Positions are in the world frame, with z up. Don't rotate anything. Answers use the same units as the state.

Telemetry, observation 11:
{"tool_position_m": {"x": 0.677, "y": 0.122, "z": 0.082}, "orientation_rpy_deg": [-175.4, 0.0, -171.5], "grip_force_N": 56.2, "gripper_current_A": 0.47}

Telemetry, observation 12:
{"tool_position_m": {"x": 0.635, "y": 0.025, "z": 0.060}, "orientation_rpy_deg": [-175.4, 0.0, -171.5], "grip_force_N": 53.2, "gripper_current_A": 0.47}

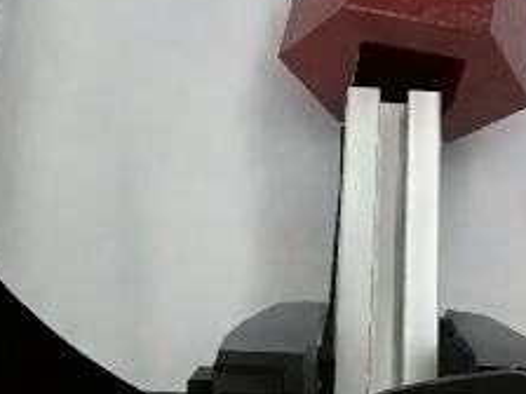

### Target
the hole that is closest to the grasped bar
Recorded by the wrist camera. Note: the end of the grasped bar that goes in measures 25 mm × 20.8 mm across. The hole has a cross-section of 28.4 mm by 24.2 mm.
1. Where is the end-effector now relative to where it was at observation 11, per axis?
{"x": -0.042, "y": -0.097, "z": -0.022}
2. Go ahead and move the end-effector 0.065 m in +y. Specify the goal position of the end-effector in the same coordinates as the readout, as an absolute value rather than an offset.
{"x": 0.635, "y": 0.090, "z": 0.060}
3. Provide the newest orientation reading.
[-175.4, 0.0, -171.5]
